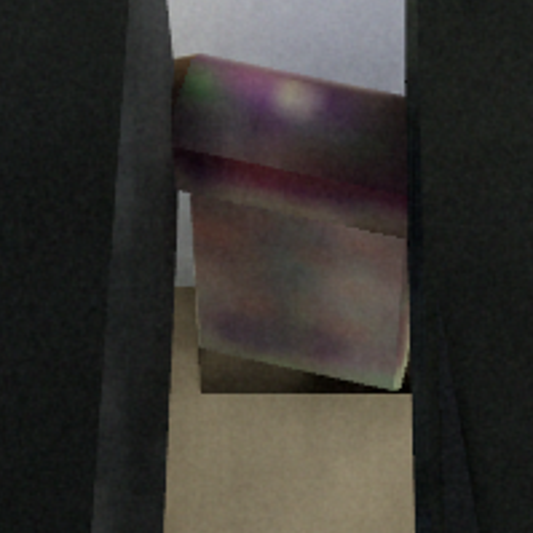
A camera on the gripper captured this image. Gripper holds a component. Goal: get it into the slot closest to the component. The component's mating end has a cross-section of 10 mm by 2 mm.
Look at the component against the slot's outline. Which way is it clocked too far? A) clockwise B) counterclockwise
A
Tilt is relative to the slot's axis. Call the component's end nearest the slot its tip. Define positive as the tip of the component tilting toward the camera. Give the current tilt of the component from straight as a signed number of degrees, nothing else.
2
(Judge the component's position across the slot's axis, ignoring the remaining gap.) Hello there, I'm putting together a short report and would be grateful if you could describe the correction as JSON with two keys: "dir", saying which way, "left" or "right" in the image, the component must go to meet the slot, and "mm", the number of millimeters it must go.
{"dir": "right", "mm": 0.7}
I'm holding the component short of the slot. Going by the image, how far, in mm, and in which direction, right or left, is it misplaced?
0.7 mm, left
